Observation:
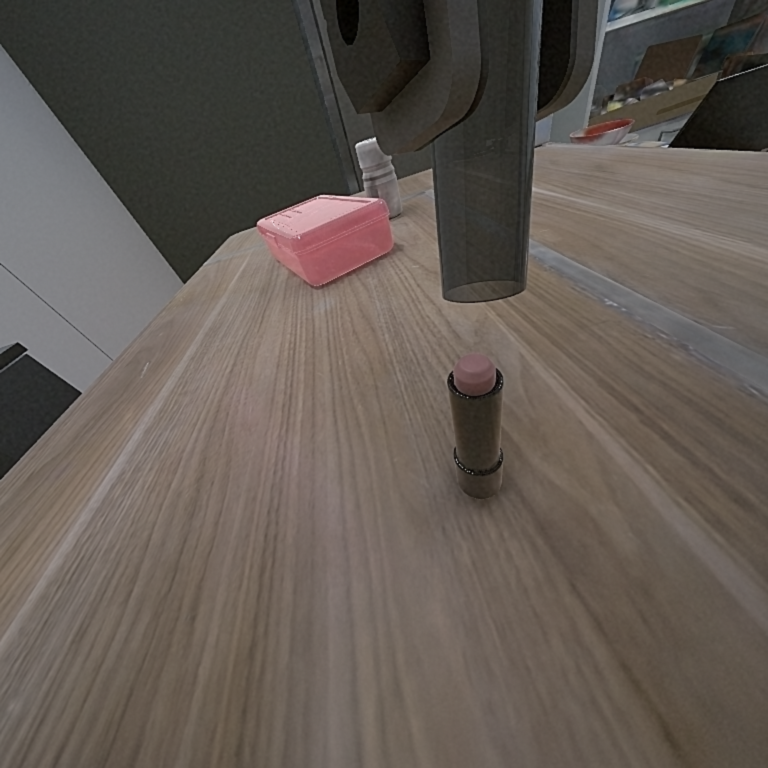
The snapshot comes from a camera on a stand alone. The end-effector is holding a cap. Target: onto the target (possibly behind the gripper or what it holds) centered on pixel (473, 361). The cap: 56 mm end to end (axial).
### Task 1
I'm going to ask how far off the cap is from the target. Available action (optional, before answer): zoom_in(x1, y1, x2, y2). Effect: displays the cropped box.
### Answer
zoom_in(270, 70, 610, 410)
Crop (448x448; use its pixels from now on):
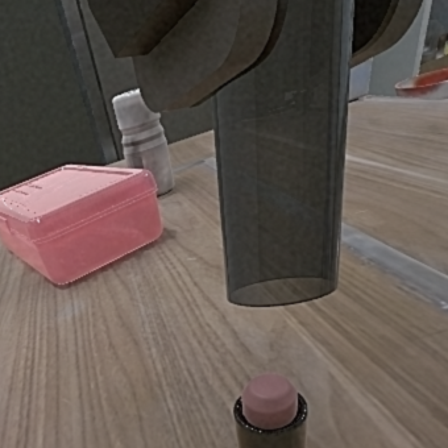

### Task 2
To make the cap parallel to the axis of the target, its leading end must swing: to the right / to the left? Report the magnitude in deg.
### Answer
0.1° right

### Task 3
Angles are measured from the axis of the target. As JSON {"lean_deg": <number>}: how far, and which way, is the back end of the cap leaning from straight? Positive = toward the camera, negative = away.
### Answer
{"lean_deg": -13.8}

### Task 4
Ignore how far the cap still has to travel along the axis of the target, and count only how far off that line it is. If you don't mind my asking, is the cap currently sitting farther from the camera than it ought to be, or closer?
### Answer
farther

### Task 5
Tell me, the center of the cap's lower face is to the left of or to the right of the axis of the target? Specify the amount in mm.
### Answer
2.6 mm right

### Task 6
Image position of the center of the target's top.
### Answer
(268, 384)

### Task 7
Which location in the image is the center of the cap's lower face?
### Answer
(279, 291)

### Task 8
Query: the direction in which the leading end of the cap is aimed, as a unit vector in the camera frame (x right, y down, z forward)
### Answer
[0.19, 0.85, 0.49]

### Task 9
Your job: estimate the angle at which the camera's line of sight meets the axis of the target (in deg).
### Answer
48.8

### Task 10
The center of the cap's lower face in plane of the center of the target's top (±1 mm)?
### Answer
no

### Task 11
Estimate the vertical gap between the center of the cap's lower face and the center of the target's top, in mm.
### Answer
19.8

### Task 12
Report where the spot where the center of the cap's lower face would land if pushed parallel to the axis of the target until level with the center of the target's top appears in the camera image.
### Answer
(281, 376)
